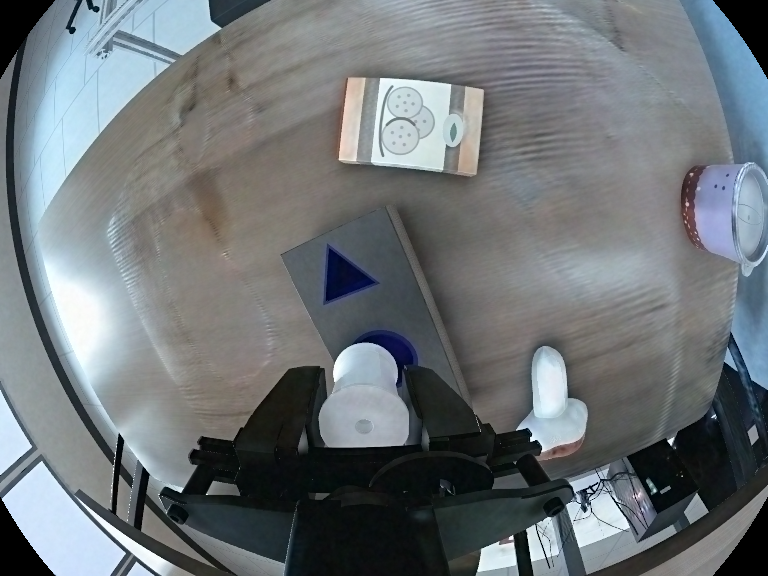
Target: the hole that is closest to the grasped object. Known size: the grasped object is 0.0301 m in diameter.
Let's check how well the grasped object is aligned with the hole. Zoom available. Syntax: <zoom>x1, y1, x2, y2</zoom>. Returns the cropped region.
<zoom>280, 270, 500, 490</zoom>
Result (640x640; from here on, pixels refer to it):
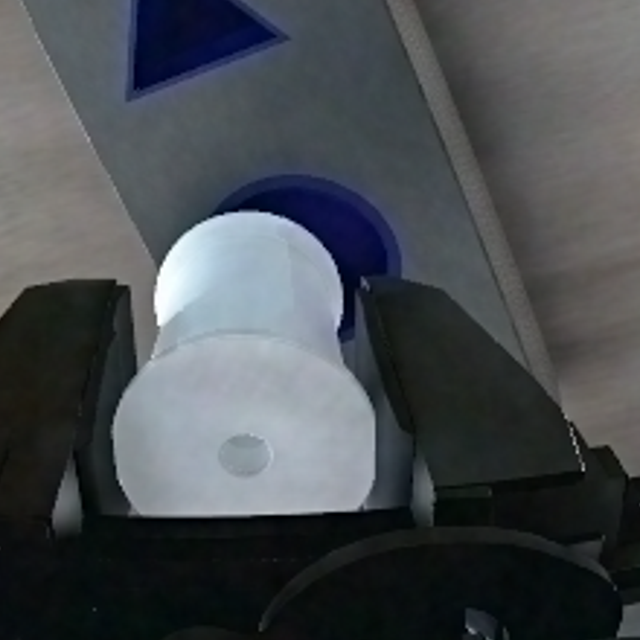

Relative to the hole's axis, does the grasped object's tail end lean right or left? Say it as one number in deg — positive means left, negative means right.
-7

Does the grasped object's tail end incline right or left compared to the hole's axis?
right

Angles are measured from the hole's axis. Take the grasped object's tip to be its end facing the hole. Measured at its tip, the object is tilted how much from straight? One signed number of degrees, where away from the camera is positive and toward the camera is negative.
+14°

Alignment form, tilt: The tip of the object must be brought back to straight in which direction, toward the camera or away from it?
The tip must be brought back 14° toward the camera.

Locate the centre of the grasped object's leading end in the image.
(249, 299)

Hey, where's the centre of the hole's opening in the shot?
(299, 266)

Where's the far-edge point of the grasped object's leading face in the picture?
(228, 379)

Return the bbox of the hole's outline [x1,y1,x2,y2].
[212, 187, 387, 338]

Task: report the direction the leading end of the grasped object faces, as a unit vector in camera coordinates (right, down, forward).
[-0.05, -0.09, 0.99]

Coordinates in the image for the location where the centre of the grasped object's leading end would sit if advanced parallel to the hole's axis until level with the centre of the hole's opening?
(261, 262)

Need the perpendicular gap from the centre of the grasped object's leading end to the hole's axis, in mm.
6.6 mm
